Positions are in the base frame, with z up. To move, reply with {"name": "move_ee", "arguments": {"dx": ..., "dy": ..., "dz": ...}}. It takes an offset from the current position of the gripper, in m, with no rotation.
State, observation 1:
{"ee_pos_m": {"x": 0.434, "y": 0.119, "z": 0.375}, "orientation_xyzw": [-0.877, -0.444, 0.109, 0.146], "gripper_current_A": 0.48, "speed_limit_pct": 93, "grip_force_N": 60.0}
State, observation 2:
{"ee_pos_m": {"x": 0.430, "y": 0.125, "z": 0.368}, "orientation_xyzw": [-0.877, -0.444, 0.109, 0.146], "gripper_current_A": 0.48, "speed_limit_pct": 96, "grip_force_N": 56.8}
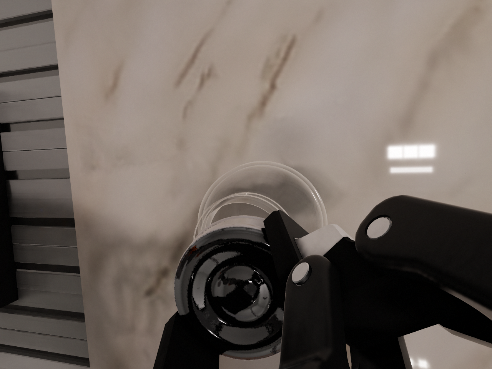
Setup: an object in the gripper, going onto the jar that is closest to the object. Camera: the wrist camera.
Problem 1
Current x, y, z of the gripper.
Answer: {"x": 0.430, "y": 0.125, "z": 0.368}

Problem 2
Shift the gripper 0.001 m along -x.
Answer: {"name": "move_ee", "arguments": {"dx": -0.001, "dy": 0.000, "dz": 0.000}}

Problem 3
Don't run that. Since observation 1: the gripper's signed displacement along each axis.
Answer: {"x": -0.004, "y": 0.006, "z": -0.007}
